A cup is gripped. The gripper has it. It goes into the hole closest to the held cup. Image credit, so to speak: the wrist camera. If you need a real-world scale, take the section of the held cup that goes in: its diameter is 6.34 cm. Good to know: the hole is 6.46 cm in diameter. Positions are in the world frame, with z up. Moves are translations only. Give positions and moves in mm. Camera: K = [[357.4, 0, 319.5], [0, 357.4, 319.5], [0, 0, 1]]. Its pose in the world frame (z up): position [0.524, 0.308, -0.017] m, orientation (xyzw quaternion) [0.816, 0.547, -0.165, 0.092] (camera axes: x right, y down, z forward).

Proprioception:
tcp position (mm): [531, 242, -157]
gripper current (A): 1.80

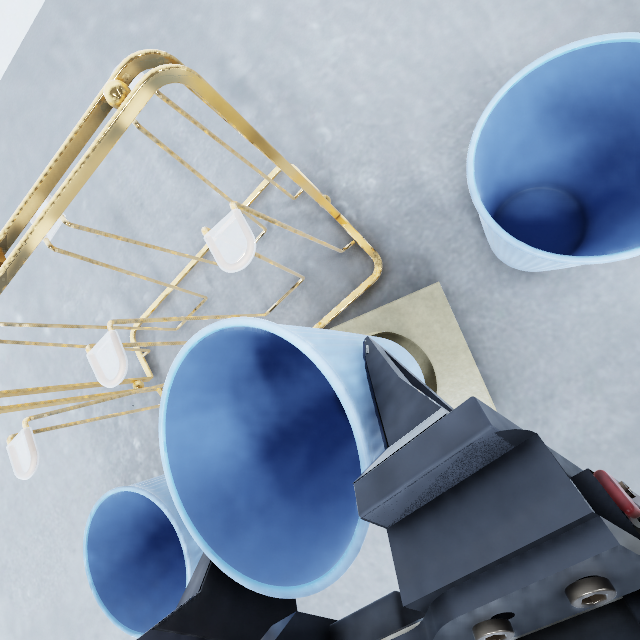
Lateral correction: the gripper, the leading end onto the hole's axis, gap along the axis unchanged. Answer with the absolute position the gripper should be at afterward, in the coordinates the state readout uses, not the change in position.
[532, 241, -157]
